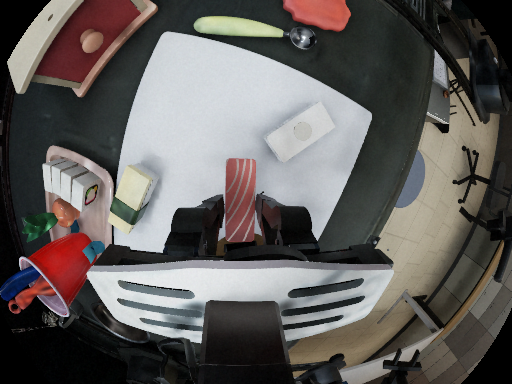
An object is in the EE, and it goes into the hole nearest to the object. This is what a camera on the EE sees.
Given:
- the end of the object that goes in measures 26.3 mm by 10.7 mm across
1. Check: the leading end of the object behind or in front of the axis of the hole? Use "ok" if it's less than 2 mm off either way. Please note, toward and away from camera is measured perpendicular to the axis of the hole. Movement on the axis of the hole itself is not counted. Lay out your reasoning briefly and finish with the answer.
Leading end at [239, 239], hole at [240, 246]
Gap along the axis ≈ 7.9 mm
Pushed straight in, it lands at [240, 246]
Its miss has a component of 0.3 px toward the viewer
Scale that way ≈ 0.58 px/mm
Offset = 0.3 / 0.58 = 0.5 mm
Final answer: ok
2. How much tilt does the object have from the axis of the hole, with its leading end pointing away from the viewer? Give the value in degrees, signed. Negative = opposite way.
-12
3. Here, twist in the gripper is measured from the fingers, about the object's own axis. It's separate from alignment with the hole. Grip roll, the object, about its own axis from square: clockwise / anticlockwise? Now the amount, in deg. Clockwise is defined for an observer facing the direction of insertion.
anticlockwise, 1 deg
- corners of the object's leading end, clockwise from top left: [226, 237], [252, 237], [253, 241], [226, 241]
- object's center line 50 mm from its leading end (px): [240, 186]
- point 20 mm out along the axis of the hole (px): [237, 228]
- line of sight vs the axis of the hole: 56 deg
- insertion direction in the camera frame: [0.09, 0.94, 0.32]
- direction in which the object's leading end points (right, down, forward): [-0.03, 0.99, 0.10]
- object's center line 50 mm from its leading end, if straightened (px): [232, 189]
